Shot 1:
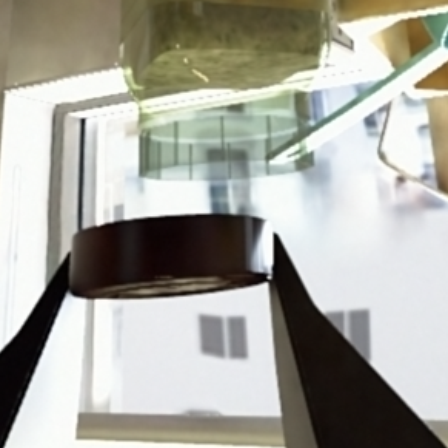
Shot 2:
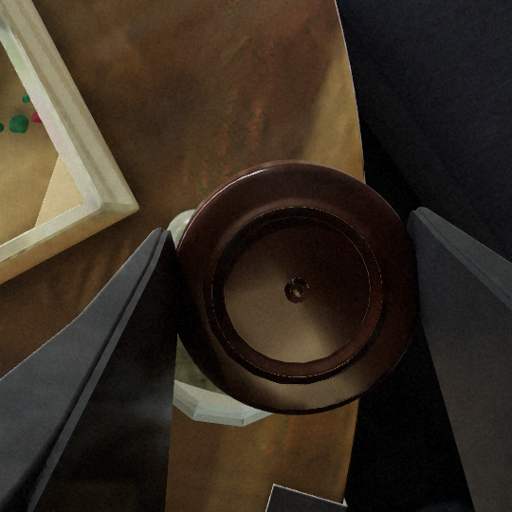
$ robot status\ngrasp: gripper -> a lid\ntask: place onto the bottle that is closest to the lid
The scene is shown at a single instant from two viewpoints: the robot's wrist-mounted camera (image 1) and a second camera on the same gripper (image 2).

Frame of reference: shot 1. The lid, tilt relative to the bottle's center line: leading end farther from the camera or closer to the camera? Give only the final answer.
Farther
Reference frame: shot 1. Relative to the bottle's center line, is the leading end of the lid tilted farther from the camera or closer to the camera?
Farther
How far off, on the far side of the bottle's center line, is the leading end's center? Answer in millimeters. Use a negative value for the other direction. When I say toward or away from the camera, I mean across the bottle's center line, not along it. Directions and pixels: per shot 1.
11
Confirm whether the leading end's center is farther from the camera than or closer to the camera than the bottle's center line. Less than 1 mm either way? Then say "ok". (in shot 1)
Farther
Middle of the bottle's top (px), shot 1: (226, 171)
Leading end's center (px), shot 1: (173, 231)
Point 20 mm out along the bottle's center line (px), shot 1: (230, 269)
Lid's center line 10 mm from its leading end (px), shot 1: (174, 279)
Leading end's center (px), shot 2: (292, 276)
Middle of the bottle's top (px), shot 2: (231, 328)
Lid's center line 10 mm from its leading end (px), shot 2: (295, 288)
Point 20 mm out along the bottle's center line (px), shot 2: (229, 347)
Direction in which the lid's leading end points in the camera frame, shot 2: [-0.05, -0.02, 1.00]
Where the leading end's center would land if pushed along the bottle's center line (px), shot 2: (288, 271)
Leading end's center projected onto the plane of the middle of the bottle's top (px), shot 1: (173, 179)
